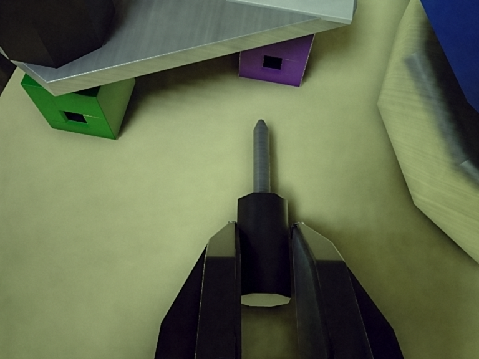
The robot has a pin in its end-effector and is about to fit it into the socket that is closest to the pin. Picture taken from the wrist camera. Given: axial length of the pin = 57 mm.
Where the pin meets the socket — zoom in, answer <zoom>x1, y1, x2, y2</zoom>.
<zoom>120, 0, 320, 200</zoom>
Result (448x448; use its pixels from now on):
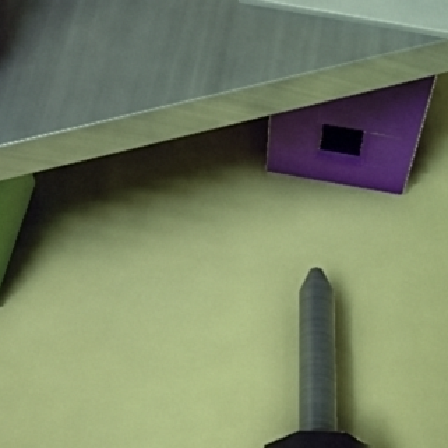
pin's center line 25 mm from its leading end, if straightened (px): (284, 428)
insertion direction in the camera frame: [0.19, -0.90, 0.39]
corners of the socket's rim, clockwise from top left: (322, 125), (363, 132), (359, 159), (319, 153)

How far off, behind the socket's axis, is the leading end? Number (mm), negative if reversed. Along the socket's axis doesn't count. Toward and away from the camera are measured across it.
2.4

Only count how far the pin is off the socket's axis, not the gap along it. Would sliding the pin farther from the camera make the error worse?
Yes
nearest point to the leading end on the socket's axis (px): (317, 260)

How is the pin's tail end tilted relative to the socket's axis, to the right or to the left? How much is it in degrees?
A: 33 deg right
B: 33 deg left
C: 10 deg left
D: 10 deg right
D

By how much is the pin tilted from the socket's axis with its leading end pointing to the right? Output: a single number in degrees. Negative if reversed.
-10
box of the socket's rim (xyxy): [319, 125, 363, 159]

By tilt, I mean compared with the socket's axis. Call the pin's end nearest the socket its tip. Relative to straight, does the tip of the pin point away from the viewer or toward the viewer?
away

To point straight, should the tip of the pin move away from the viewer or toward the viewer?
toward
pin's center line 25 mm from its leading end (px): (317, 424)
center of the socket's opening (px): (341, 143)
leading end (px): (316, 269)
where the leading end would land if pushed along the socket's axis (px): (339, 153)
